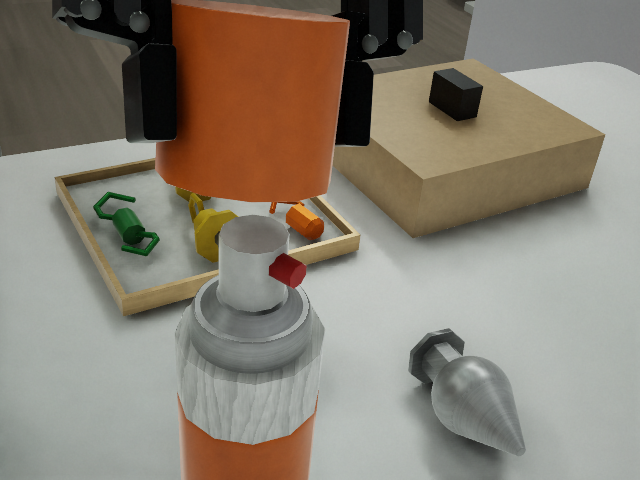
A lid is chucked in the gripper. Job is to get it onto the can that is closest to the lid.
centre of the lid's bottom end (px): (244,177)
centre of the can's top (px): (254,233)
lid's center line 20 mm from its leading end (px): (251,96)
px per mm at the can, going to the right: 3.8
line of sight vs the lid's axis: 75°
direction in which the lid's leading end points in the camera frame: [-0.11, 0.94, 0.32]
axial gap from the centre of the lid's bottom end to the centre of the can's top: 18.1 mm
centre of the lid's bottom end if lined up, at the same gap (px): (256,174)

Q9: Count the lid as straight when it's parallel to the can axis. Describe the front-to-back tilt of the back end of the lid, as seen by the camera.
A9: Leaning away from the camera

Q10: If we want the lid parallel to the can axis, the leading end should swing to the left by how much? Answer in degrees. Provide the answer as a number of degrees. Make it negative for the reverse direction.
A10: -3

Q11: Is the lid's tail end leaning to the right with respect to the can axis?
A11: yes

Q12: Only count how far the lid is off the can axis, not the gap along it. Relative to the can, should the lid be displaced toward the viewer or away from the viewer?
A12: Away from the viewer
